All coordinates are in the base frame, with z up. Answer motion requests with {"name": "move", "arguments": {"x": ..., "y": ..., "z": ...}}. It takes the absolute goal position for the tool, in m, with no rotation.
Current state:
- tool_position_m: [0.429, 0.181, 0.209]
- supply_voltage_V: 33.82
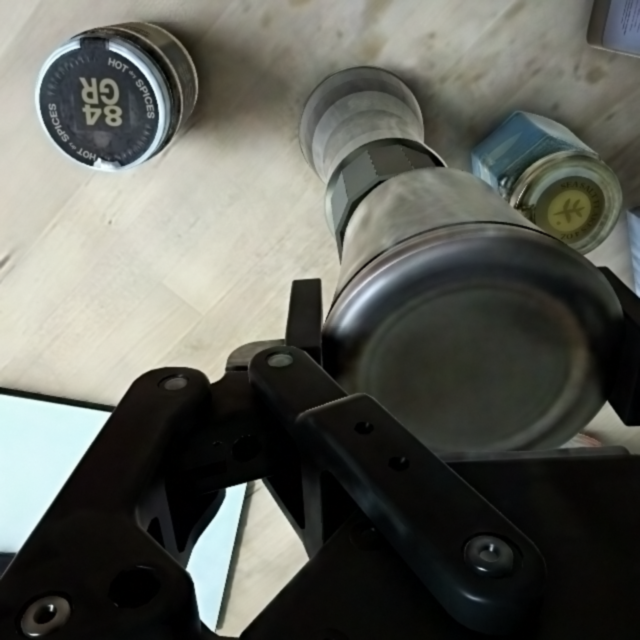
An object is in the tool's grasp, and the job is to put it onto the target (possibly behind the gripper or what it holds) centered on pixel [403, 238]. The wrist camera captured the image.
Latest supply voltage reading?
33.82 V
